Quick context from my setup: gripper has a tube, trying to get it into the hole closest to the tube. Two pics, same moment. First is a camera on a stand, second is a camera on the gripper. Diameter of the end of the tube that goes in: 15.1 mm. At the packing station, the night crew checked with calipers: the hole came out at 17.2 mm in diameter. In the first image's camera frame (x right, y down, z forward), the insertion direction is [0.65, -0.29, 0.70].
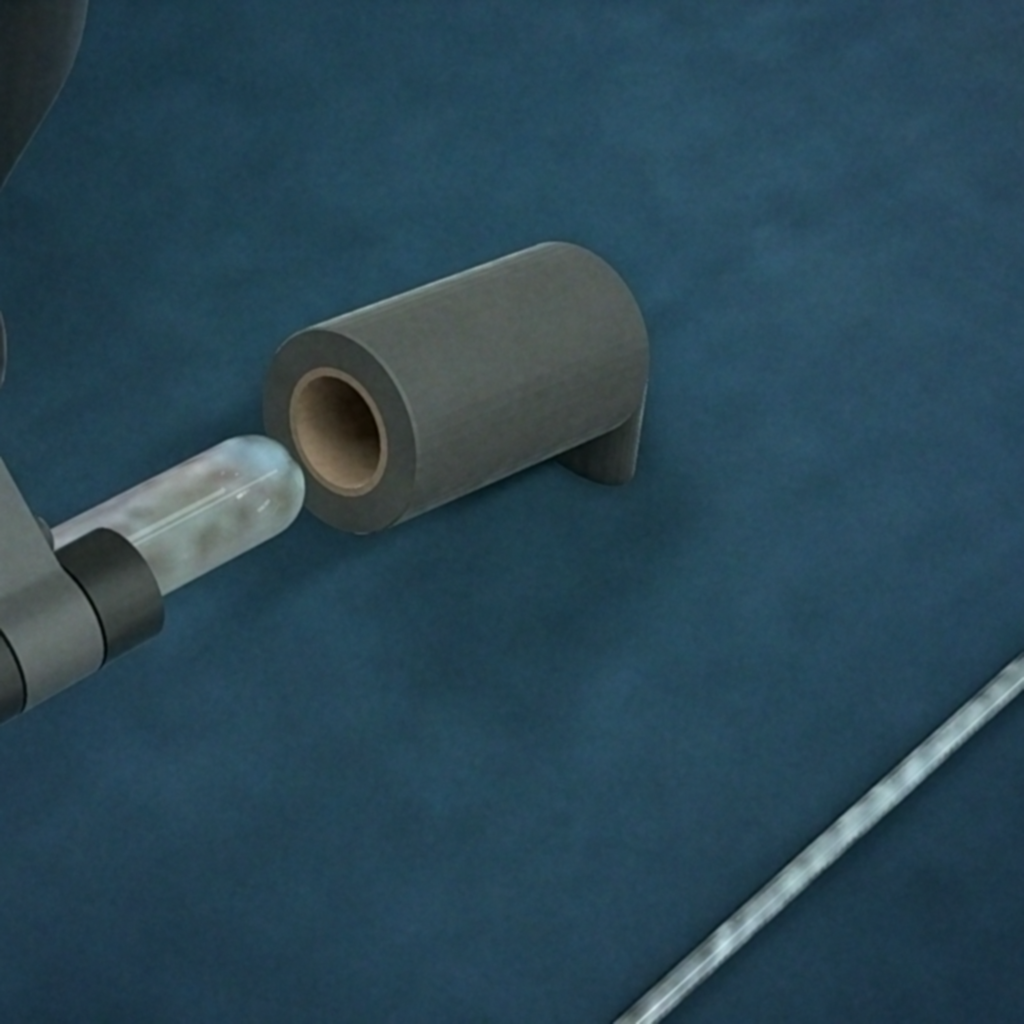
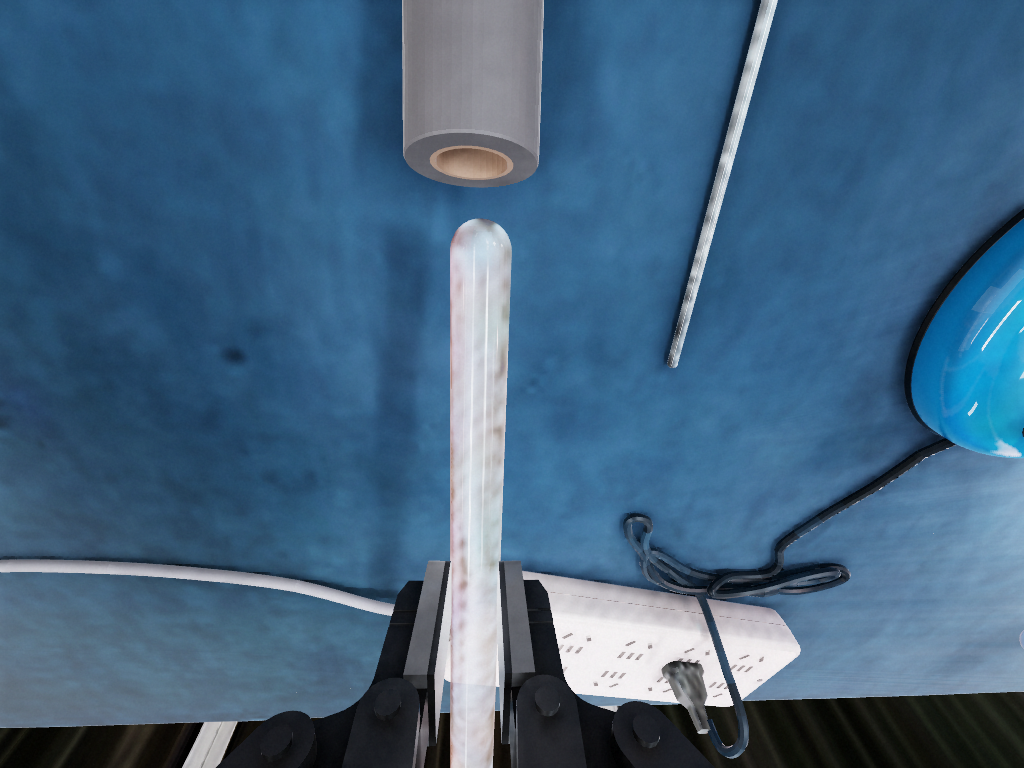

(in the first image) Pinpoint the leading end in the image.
[290, 467]
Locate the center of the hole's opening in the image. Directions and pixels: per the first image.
[337, 432]
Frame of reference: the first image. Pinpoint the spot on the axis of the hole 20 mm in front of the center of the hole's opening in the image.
[241, 470]
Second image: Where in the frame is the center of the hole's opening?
[471, 164]
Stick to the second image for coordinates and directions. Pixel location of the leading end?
[481, 218]
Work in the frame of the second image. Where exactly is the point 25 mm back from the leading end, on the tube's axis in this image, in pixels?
[479, 321]
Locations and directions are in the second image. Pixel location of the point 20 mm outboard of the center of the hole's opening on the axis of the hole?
[470, 250]
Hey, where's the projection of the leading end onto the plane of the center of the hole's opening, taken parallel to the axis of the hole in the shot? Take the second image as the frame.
[482, 165]
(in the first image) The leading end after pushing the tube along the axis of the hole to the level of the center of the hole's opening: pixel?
[348, 443]
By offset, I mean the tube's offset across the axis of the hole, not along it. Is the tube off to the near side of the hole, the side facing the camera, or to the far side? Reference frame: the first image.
near
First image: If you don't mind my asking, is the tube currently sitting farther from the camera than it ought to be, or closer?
closer
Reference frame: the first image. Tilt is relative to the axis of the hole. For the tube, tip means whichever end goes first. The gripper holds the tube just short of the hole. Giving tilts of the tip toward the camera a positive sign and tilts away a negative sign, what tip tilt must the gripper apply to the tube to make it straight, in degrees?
-7°
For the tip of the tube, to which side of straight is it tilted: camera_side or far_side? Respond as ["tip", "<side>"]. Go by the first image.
["tip", "camera_side"]
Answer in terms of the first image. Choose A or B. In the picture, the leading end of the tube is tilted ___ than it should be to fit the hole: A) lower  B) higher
B
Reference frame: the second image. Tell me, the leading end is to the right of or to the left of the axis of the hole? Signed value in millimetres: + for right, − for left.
3
